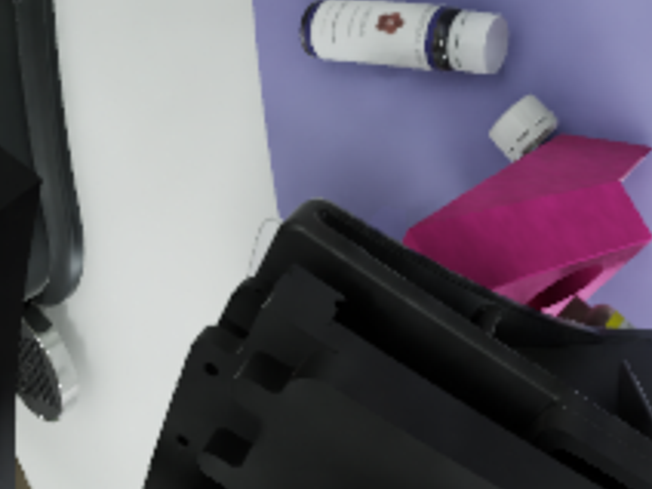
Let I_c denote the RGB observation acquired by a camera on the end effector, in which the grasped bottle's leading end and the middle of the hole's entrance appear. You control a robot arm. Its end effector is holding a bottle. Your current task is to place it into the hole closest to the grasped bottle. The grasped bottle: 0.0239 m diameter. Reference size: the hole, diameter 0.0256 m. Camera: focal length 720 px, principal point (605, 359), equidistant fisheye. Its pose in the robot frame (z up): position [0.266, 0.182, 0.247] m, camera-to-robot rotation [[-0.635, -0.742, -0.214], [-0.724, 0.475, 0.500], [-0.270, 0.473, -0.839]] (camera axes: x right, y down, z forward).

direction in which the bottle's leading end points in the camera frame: [-0.75, -0.66, -0.11]
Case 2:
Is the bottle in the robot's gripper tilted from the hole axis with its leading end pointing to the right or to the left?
left
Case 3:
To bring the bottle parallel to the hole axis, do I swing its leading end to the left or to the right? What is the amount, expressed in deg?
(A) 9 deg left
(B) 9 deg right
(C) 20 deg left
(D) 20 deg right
D
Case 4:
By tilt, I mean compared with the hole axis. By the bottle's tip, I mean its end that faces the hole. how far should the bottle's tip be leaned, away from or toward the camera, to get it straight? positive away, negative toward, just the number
+13°
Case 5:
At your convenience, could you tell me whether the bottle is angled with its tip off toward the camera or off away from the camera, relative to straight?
Toward
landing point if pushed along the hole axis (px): (544, 294)
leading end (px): (556, 315)
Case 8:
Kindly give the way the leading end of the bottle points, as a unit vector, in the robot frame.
[0.99, 0.17, -0.01]
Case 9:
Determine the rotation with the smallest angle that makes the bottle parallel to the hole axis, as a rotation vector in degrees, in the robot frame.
[-4, 21, -10]
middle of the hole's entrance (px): (563, 289)
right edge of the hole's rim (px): (603, 267)
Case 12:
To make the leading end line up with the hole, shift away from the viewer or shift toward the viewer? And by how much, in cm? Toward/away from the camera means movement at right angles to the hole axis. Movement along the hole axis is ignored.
Can't tell exactly from this view: probably between 0.7 cm toward and 1.0 cm away. I'd look again from closer, or from another side.
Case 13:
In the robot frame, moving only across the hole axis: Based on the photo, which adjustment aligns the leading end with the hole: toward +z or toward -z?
-z
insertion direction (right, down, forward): [-0.48, -0.87, 0.11]
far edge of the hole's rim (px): (568, 297)
